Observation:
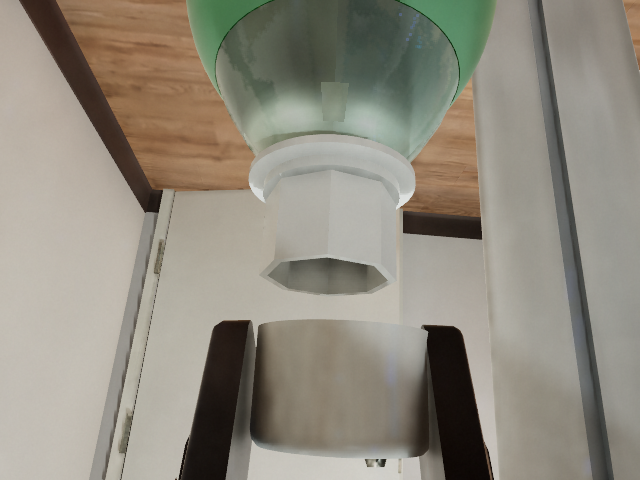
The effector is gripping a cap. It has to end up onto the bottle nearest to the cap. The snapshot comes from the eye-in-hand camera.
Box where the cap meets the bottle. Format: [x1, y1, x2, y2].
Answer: [230, 170, 540, 480]
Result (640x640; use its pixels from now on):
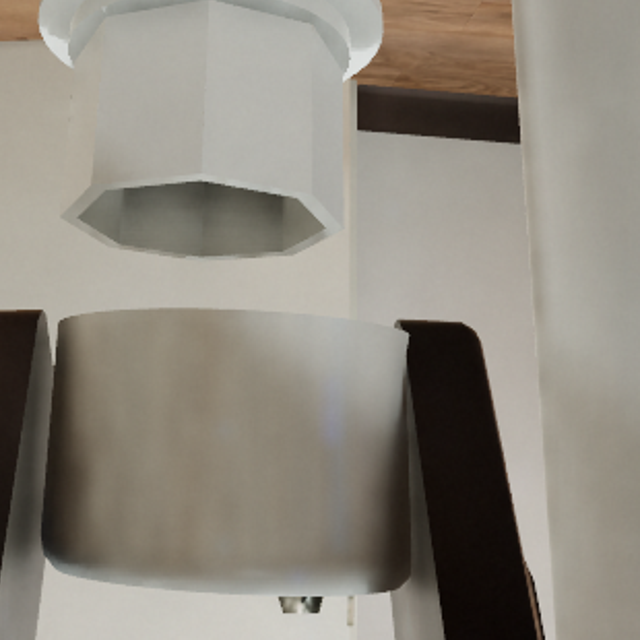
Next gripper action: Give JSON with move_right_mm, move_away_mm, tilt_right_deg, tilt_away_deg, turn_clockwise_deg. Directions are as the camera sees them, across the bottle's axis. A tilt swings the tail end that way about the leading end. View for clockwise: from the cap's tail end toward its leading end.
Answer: {"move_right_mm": -3.2, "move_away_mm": -1.9, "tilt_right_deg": -1, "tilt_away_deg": -5, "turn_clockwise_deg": 0}
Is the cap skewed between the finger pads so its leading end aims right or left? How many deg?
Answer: 1 degree right
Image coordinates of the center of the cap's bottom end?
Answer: (234, 334)
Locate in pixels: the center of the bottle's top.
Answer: (201, 224)
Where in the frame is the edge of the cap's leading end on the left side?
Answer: (59, 326)
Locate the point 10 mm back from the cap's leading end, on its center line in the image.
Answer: (230, 456)
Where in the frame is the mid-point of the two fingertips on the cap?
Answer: (228, 380)
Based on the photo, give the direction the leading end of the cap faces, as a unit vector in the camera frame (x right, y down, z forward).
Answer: [0.05, -0.95, 0.29]
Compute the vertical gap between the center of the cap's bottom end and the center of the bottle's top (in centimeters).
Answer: 0.9
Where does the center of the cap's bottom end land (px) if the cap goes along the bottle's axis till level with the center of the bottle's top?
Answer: (238, 233)
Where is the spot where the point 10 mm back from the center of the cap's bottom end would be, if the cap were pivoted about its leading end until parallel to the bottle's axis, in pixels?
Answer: (228, 456)
